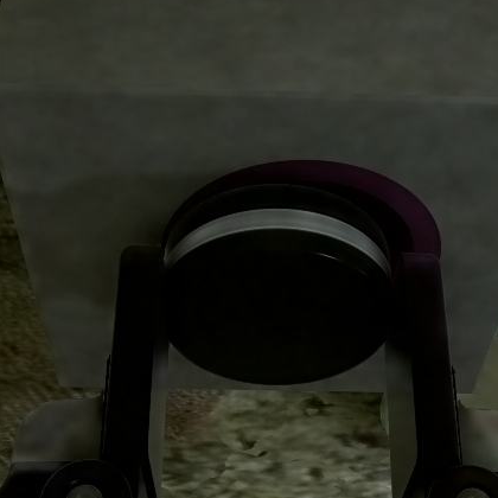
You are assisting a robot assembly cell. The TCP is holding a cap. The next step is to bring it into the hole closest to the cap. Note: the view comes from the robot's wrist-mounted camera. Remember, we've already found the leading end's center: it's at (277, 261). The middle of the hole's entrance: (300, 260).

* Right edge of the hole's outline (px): (414, 258)
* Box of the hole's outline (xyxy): [187, 180, 414, 325]
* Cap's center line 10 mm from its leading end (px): (276, 305)
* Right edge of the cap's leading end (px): (388, 259)
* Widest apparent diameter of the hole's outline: 228 px
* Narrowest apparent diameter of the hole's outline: 145 px
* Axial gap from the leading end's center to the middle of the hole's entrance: 2.4 mm
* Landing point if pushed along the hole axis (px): (277, 250)
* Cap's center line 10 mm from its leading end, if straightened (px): (277, 305)

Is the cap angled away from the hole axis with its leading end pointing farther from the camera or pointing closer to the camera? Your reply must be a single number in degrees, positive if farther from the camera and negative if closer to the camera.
1

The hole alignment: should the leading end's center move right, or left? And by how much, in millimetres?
Right, 4.3 mm

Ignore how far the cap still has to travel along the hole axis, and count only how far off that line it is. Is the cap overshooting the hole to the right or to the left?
left

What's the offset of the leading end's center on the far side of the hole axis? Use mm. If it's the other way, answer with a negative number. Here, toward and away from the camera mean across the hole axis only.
-2.9

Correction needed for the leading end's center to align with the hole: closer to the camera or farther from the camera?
Farther
